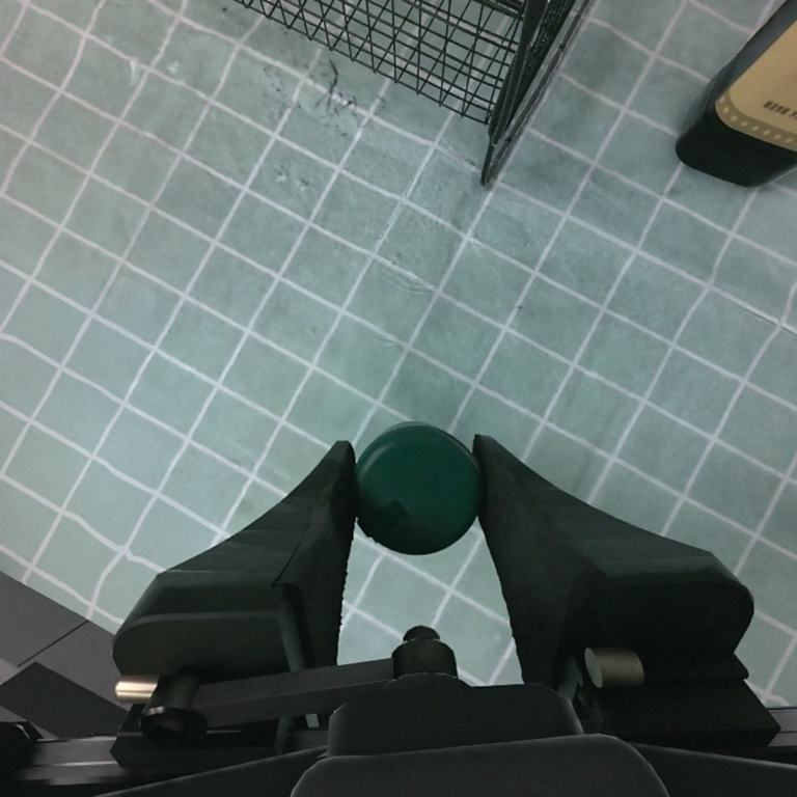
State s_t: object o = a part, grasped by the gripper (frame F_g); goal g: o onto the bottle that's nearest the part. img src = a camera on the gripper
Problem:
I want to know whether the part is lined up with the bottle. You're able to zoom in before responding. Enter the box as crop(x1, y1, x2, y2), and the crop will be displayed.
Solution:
crop(280, 280, 560, 560)
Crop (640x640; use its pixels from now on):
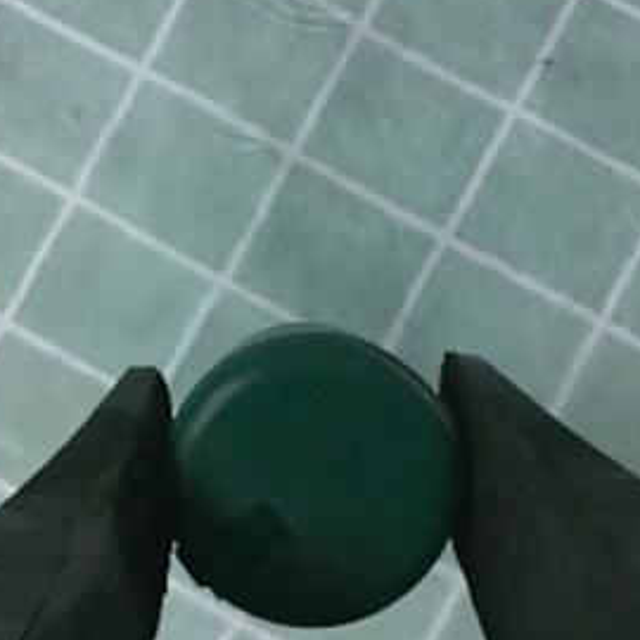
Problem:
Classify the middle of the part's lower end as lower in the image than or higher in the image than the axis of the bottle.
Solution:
higher
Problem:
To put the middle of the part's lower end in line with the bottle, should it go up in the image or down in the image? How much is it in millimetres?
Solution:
down, 14 mm
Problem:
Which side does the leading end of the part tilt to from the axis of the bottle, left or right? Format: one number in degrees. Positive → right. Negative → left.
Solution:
0
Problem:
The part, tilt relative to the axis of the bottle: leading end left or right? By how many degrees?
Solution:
0°
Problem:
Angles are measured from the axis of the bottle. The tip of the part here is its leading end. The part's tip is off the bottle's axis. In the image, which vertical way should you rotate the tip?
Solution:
Down
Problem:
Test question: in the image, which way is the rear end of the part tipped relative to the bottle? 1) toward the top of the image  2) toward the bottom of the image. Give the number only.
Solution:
2
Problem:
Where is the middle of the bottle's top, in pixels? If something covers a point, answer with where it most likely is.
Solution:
(294, 526)
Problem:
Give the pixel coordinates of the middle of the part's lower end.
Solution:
(304, 433)
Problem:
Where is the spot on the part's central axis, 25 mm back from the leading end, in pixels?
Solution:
(308, 498)
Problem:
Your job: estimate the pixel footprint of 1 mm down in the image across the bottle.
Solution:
6.7
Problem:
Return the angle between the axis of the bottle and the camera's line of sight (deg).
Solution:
16°
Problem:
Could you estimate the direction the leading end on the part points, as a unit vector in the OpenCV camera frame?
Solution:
[0.02, -0.11, 0.99]
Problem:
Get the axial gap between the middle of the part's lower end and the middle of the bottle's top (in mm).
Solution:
3 mm
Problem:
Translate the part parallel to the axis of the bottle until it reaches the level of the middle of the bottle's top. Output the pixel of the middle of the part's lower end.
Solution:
(304, 429)
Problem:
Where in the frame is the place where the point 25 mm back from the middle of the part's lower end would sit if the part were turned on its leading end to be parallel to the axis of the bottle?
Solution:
(307, 469)
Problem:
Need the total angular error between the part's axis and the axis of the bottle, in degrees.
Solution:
8°
